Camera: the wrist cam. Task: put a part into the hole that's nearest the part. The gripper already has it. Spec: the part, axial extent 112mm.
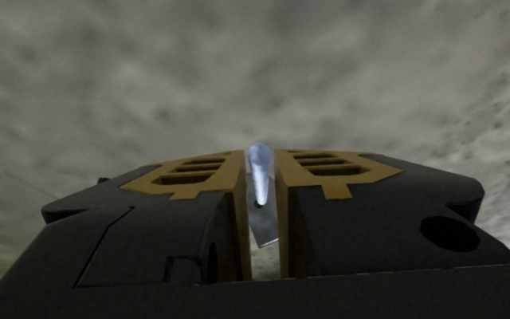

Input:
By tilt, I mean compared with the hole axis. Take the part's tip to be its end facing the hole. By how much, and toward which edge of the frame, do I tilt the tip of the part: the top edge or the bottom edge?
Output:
2.8° toward the bottom edge

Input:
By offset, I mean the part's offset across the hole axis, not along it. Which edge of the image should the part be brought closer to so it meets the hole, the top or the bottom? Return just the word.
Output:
top

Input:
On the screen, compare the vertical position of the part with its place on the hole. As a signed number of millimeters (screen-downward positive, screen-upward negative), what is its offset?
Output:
+3 mm

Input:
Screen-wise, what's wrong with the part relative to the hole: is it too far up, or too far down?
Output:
It's too far down on the screen.

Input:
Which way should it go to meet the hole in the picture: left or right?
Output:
Left
